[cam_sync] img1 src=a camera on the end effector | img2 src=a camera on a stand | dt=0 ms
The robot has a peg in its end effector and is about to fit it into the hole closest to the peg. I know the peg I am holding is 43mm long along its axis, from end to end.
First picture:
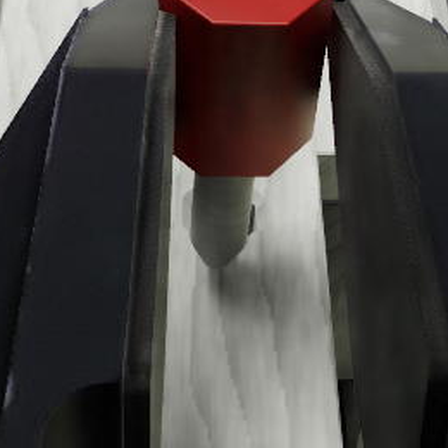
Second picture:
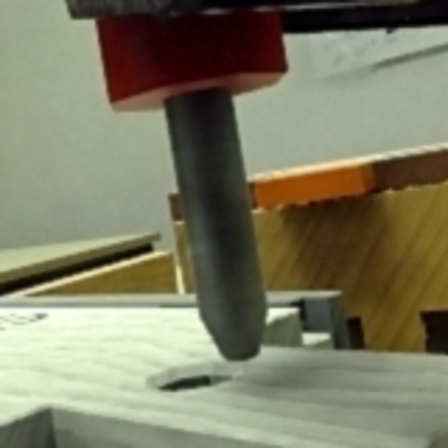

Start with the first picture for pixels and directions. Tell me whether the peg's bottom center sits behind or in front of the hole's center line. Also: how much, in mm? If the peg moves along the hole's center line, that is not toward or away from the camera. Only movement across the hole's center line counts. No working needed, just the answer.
In front, 7.3 mm
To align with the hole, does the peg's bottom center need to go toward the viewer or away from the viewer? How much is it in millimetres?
Away, 7.3 mm
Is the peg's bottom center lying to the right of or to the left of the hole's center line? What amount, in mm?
Left, 0.4 mm
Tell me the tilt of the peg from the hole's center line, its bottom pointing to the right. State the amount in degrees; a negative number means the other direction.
-1
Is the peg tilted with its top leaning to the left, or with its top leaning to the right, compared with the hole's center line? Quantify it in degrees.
Right, 1°
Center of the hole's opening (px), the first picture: [223, 211]
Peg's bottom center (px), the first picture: [216, 257]
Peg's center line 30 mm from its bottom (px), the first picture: [235, 63]
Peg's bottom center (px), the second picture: [241, 358]
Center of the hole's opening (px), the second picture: [193, 375]
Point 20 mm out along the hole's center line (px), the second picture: [157, 165]
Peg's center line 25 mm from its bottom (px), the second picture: [193, 71]
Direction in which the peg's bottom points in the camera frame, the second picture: [0.17, 0.99, -0.02]
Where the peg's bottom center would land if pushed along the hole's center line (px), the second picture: [246, 385]
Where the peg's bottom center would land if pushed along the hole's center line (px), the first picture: [215, 270]
